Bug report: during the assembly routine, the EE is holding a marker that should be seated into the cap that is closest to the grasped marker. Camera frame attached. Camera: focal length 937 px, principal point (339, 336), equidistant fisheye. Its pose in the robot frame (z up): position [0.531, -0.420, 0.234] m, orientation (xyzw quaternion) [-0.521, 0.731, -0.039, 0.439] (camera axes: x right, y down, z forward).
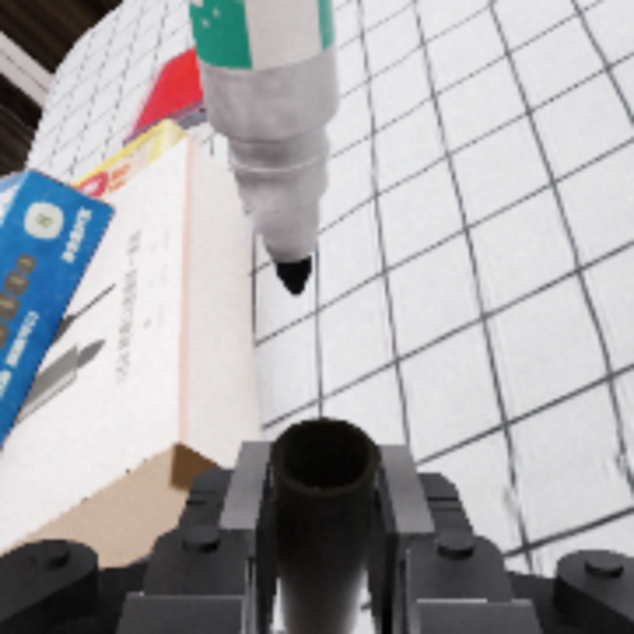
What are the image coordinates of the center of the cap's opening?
(324, 454)
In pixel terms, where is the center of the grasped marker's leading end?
(296, 294)
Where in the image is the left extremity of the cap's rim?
(279, 453)
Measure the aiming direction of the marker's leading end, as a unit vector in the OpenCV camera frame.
[0.07, 0.75, 0.66]
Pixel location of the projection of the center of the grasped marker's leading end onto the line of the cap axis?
(329, 333)
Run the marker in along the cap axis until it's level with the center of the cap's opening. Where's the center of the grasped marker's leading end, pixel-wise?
(296, 415)
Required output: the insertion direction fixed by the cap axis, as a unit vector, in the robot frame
[-0.11, 0.63, -0.77]
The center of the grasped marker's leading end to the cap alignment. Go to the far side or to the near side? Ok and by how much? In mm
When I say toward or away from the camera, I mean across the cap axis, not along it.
Near side, 7.9 mm
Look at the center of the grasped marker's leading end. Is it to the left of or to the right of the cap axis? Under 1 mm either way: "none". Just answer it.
Left
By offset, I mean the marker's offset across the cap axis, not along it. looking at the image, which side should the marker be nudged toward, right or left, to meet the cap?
right
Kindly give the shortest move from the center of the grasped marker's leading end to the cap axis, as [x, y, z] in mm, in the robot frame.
[-8.1, -3.5, -1.7]
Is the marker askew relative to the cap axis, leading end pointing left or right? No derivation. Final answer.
Right
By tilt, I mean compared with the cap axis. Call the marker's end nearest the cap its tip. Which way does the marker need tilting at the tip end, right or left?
Left
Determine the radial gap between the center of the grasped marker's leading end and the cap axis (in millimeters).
9.0 mm
